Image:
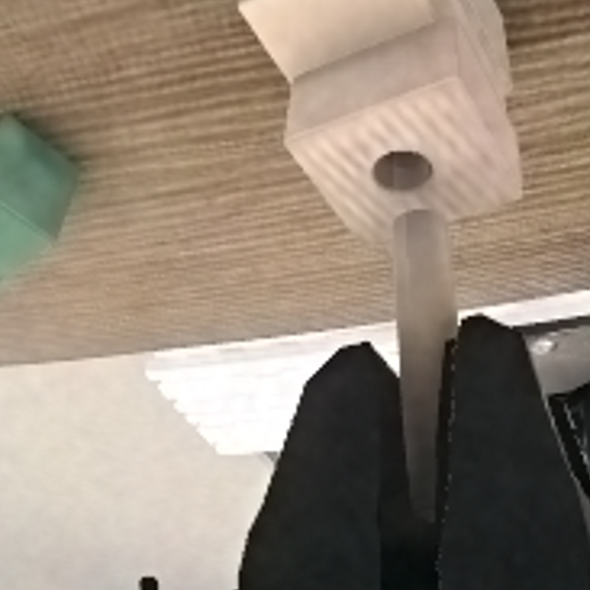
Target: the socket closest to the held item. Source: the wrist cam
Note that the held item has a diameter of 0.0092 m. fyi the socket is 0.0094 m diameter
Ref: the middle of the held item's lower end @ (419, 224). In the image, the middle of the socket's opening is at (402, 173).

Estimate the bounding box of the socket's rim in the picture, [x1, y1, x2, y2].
[373, 152, 432, 194]
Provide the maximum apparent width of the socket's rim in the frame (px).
59 px
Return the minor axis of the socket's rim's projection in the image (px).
41 px
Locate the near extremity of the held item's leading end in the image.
(419, 208)
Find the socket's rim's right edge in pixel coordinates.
(432, 173)
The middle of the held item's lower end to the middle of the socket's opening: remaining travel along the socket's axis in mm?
6 mm
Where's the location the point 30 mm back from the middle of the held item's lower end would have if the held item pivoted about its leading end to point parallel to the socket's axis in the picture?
(422, 385)
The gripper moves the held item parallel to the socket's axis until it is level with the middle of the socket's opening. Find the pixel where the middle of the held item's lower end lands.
(419, 196)
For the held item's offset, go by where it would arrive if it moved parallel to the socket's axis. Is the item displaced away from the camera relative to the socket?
Yes
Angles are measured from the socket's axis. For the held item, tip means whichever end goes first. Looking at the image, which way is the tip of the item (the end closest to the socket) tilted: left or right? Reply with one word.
left
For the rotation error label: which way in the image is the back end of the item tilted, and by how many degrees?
Right, 3°
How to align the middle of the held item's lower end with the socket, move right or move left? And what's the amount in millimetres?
Left, 3 mm
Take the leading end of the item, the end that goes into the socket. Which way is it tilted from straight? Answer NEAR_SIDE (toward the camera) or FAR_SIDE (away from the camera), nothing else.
NEAR_SIDE
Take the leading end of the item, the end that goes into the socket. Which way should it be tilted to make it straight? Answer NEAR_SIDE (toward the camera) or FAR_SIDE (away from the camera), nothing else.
FAR_SIDE
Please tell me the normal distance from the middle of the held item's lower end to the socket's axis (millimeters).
6 mm
